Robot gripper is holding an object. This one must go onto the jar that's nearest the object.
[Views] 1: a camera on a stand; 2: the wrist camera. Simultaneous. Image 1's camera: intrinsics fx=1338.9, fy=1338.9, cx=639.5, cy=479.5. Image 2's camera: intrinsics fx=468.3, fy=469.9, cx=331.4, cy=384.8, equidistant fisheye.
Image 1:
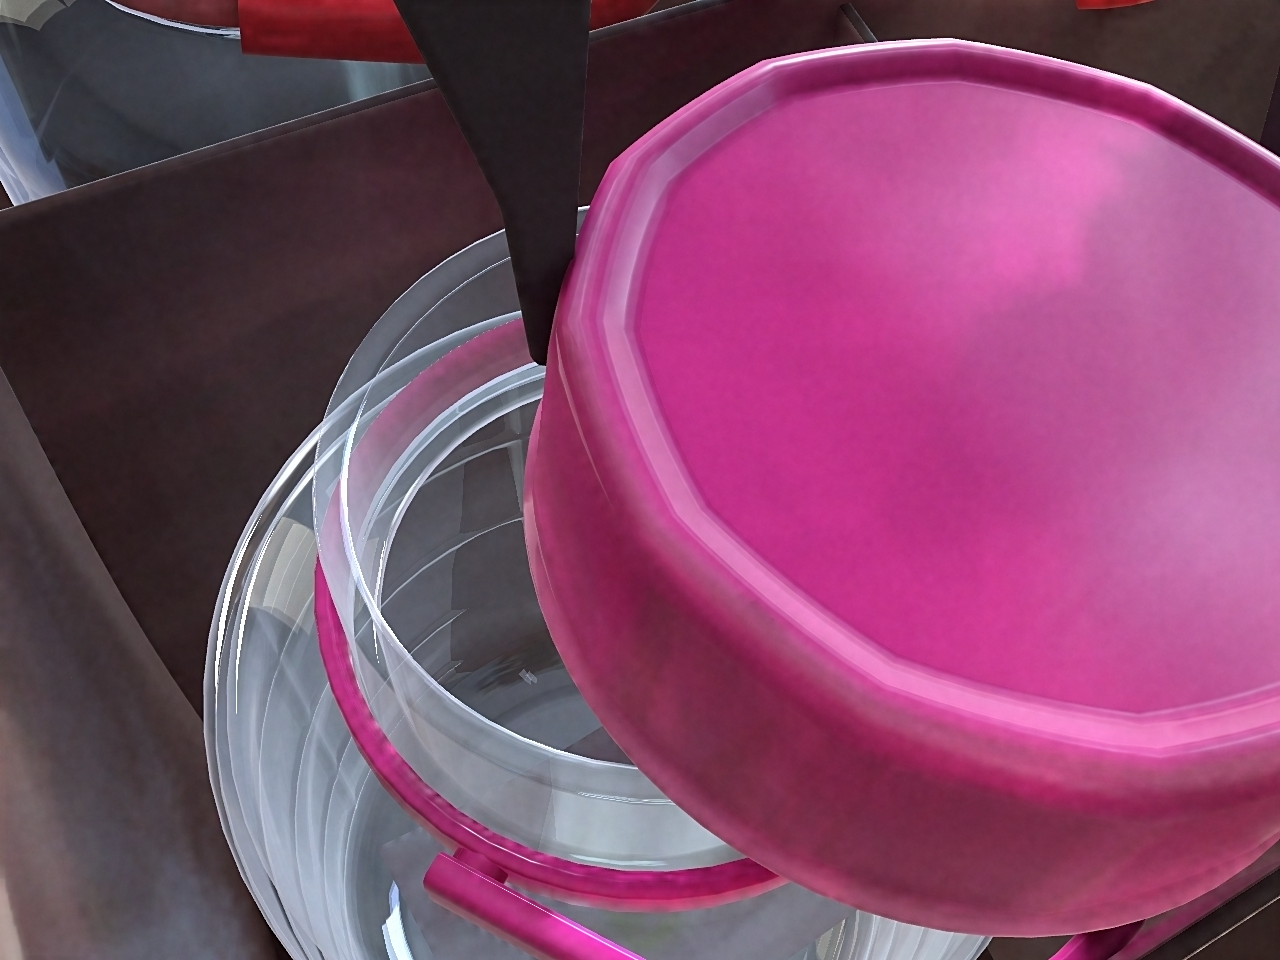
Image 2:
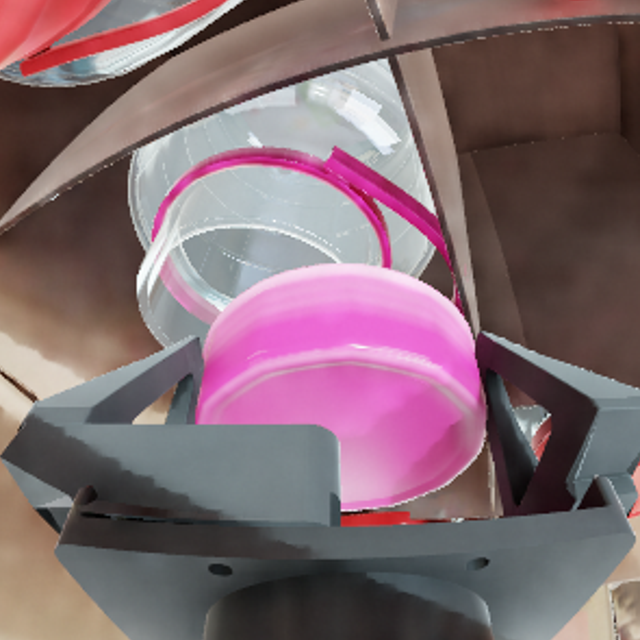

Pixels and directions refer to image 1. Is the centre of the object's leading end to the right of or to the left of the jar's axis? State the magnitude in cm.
3.9 cm right
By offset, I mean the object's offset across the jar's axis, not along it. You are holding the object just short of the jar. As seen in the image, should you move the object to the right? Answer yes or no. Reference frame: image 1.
No
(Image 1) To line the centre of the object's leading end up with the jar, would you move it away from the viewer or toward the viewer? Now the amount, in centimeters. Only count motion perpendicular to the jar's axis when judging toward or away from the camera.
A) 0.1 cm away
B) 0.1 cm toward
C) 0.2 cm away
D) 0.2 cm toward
C
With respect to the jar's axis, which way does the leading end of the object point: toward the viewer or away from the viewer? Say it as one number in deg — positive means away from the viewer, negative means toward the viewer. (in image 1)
-6.2
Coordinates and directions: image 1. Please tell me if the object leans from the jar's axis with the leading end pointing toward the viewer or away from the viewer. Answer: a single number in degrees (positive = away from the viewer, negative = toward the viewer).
-6.2
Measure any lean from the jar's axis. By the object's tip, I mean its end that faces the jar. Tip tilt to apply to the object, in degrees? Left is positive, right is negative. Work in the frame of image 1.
-2.3°
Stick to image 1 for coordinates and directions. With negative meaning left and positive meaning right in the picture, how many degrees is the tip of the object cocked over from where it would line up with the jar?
-2.3°
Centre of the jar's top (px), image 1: (659, 462)
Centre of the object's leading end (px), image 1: (938, 517)
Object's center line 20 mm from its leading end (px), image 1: (988, 427)
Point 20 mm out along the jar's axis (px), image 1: (668, 385)
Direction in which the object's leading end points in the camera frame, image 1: [-0.12, 0.56, 0.82]
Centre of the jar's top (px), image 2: (254, 320)
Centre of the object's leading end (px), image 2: (339, 374)
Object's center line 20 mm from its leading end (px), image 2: (340, 414)
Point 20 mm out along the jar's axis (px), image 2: (244, 360)
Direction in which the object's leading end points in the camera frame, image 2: [-0.01, -0.77, 0.64]
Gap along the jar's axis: 1.1 cm
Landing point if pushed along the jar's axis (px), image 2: (341, 352)
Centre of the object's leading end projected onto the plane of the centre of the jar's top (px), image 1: (919, 555)
